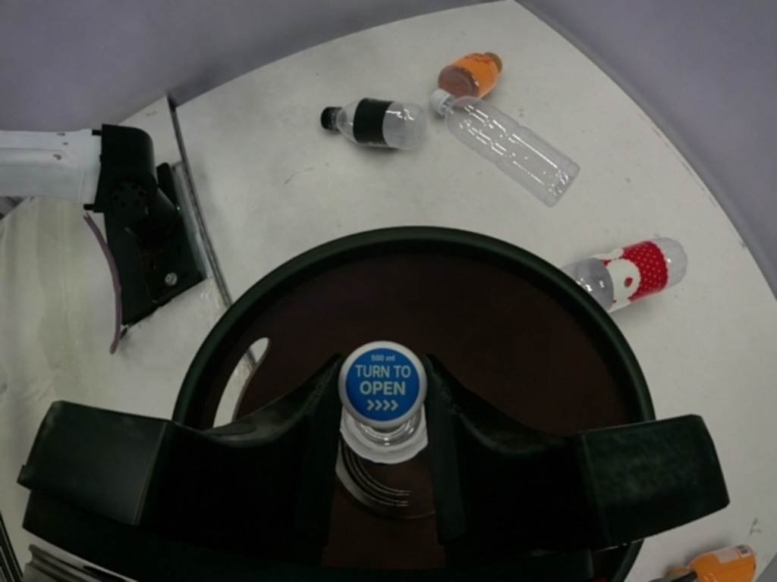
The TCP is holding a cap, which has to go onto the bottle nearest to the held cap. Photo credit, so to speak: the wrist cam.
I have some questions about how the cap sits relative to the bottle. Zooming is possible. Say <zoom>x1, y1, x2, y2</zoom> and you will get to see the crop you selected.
<zoom>300, 330, 440, 470</zoom>
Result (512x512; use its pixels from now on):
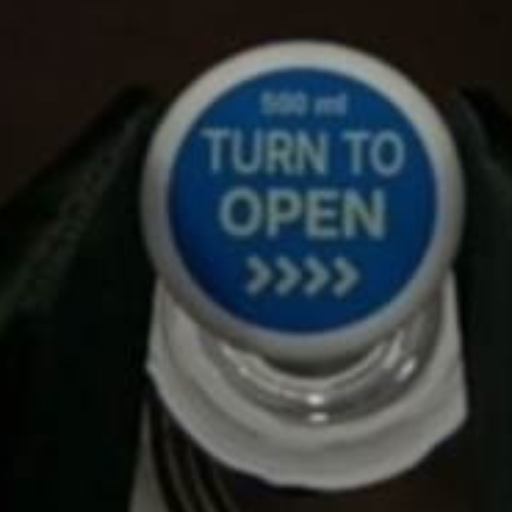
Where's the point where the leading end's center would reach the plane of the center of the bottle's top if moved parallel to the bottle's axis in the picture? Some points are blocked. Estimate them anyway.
[312, 233]
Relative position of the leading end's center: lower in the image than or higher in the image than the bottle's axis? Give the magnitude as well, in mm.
8.3 mm higher
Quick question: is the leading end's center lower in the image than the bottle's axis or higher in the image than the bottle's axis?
higher
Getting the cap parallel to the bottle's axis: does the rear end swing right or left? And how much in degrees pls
0 degrees
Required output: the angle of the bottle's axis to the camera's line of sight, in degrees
2
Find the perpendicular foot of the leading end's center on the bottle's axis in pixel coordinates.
[300, 292]
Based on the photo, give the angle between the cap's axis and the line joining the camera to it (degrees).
4
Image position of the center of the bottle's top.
[308, 300]
